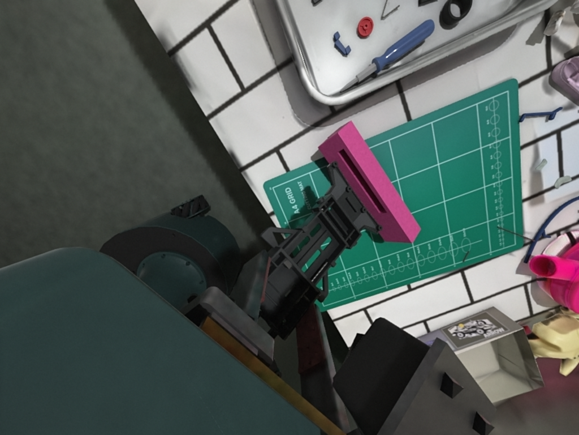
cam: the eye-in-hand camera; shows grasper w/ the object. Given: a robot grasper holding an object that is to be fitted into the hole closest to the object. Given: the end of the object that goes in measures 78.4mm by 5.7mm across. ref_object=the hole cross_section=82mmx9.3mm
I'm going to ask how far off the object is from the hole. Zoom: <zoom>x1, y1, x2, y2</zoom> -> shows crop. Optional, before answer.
<zoom>220, 130, 480, 390</zoom>
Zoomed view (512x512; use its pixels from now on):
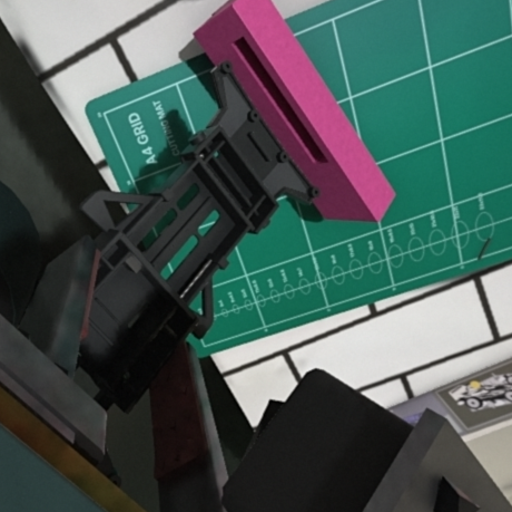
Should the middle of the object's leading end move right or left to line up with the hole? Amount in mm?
left, 4.6 mm
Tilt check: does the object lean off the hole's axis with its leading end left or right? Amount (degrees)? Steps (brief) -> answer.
Leading end at [272, 129]
50 mm back along its center line: [207, 204]
If it were straight, that would be at [209, 206]
The difference has a component of 2.4 px left
At about 2.48 px/mm, that's 2.4 / 2.48 = 1.0 mm
Its rear end leans asin(1.0 / 50) = 1° that way, so its leading end points right
So: right, 1°
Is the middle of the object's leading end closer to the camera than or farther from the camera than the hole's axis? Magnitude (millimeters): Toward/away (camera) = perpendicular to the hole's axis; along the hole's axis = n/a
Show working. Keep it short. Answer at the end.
Leading end at [272, 129], hole at [281, 104]
Gap along the axis ≈ 27.5 mm
Pushed straight in, it lands at [302, 94]
Its miss has a component of 20.8 px closer to the camera
Scale that way ≈ 1.48 px/mm
Offset = 20.8 / 1.48 = 14.1 mm
So: closer, 14.1 mm
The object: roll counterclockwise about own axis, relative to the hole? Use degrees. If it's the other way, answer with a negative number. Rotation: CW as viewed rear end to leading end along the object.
1
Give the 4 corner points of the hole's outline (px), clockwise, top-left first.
[230, 43], [243, 36], [329, 162], [314, 164]
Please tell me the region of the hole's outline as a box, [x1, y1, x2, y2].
[230, 36, 329, 164]
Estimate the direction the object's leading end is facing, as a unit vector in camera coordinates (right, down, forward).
[0.67, -0.66, 0.35]
